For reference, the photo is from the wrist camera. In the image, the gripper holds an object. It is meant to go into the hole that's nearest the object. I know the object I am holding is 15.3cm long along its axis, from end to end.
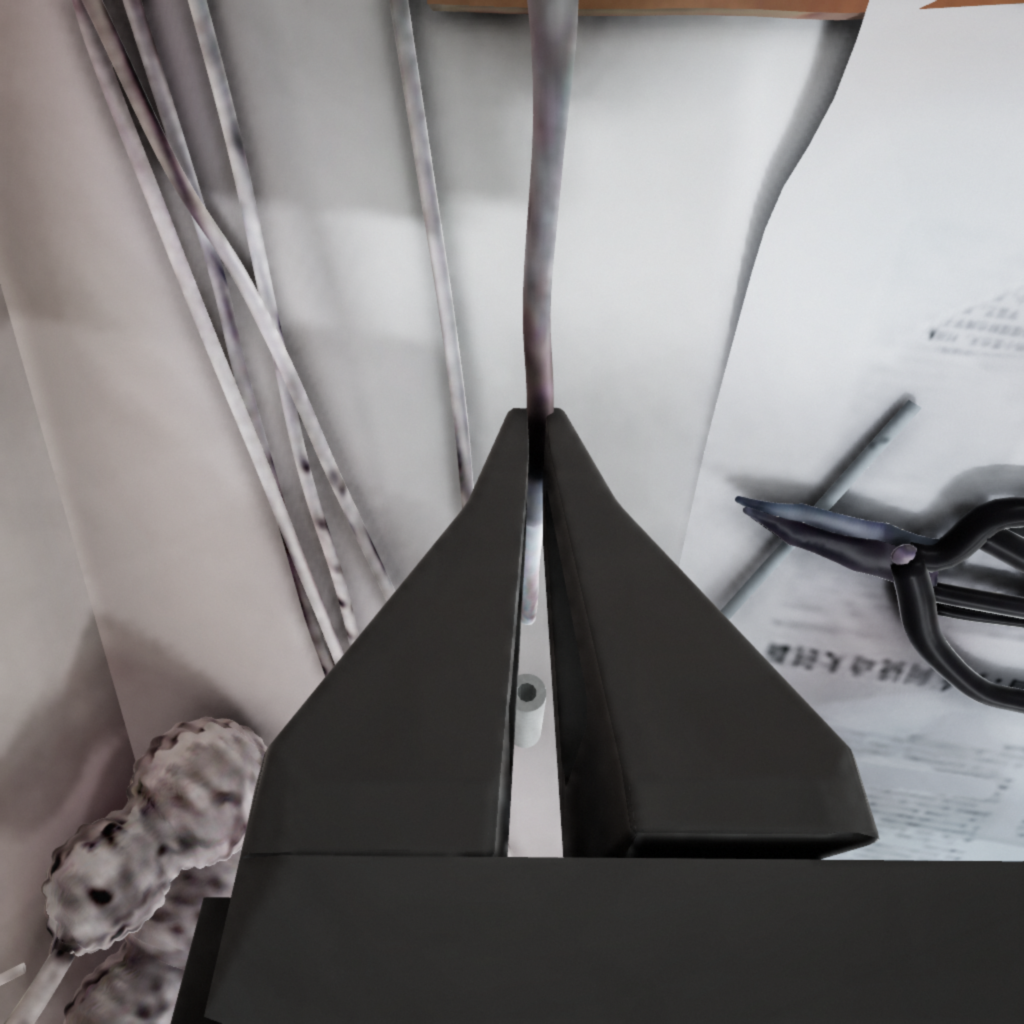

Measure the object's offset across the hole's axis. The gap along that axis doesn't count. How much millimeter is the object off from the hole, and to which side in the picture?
1.2 mm to the left
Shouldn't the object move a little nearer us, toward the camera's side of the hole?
Yes
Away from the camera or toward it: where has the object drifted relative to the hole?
Away from it
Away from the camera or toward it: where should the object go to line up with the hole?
Toward it
